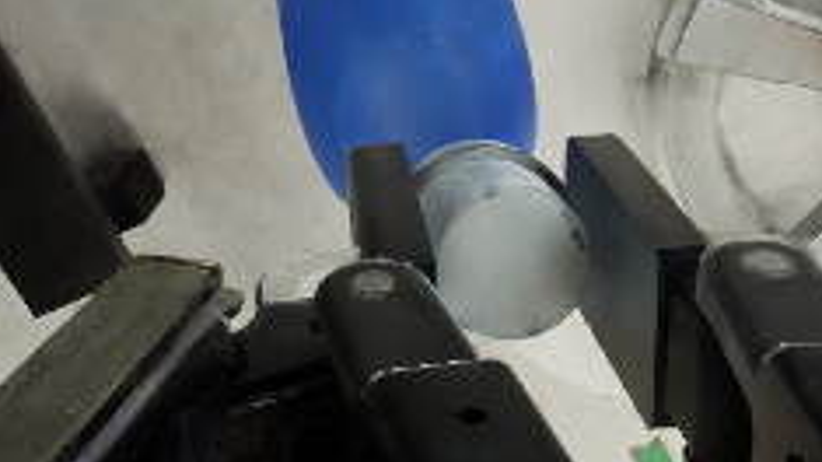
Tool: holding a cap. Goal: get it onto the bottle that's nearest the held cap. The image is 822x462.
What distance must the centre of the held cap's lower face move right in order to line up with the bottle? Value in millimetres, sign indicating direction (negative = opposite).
-3.9
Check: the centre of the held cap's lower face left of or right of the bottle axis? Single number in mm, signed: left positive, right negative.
-3.9
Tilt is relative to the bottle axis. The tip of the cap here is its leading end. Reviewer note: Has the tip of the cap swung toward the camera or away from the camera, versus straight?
The tip has swung 19° away from the camera.
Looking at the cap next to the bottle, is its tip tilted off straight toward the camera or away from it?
Its tip is tilted off away from the camera.
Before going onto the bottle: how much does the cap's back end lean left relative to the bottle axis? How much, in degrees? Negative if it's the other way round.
-7
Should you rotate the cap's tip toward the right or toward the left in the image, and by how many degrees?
Toward the right, 7°
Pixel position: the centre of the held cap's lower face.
(474, 230)
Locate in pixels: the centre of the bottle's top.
(428, 153)
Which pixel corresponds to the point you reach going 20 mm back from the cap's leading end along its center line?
(505, 257)
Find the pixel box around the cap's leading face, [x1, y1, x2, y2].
[383, 139, 566, 320]
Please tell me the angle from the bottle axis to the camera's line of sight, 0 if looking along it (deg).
27°
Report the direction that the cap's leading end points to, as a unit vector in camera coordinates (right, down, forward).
[0.01, -0.10, 0.99]
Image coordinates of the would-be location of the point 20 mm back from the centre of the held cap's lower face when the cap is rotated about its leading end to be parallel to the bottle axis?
(495, 309)
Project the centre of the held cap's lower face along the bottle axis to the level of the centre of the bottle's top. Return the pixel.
(454, 154)
